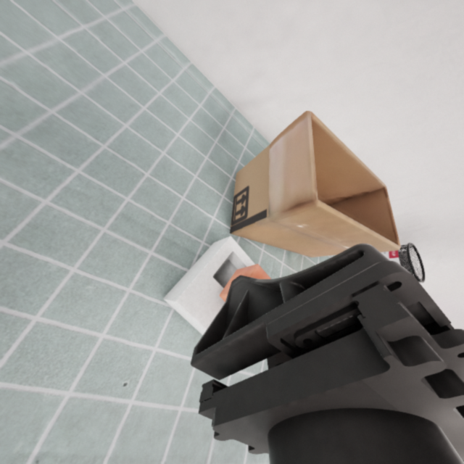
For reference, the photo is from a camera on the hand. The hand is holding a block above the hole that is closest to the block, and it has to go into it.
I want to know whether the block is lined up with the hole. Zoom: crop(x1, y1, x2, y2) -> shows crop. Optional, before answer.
crop(210, 230, 340, 360)
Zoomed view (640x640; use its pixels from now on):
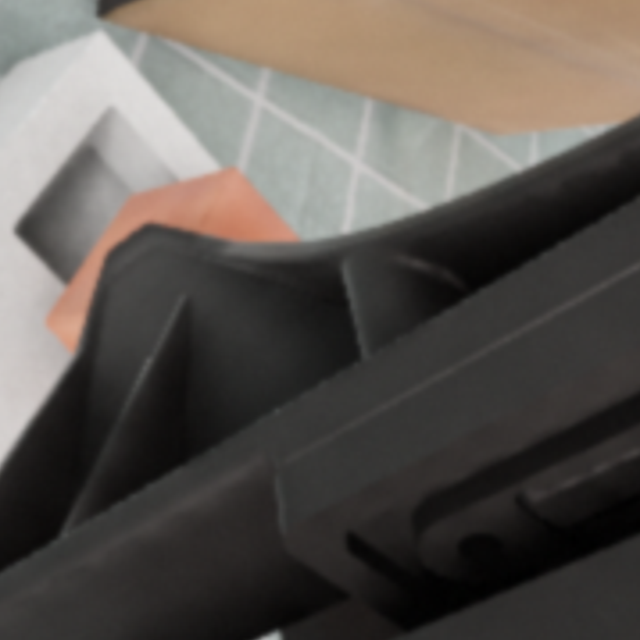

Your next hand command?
Swing the block's tail end 4.3 degrees down in the image, pivoting on its leading end. Shift the block 18.3 mm up in the image and 4.4 mm toward the camera. Then guide it straight in.

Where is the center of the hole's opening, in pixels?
(119, 223)

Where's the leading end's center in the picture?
(143, 312)

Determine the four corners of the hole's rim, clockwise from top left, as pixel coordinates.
(111, 102), (213, 217), (129, 352), (10, 229)

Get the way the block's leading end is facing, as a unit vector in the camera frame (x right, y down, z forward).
[-0.57, 0.31, 0.76]

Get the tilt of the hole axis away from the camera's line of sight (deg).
34.7 degrees

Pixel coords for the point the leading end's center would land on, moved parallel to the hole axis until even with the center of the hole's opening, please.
(137, 312)
